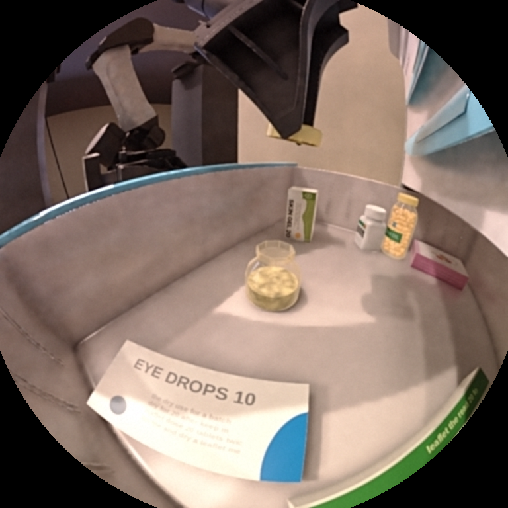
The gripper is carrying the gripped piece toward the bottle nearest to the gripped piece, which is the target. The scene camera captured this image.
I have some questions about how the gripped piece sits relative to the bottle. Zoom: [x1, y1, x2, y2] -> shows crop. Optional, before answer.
[180, 130, 350, 300]
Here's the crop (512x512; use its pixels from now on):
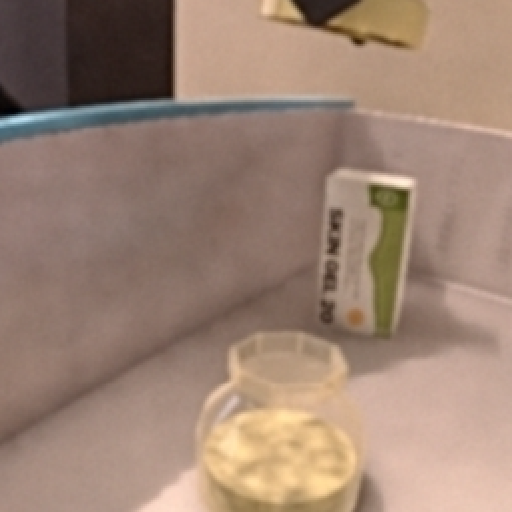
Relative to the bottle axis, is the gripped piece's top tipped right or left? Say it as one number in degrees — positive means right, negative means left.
8
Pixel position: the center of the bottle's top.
(288, 357)
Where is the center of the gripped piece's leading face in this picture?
(341, 31)
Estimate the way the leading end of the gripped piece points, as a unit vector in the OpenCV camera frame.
[-0.14, 0.83, 0.54]
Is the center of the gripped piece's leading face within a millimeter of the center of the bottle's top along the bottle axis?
No
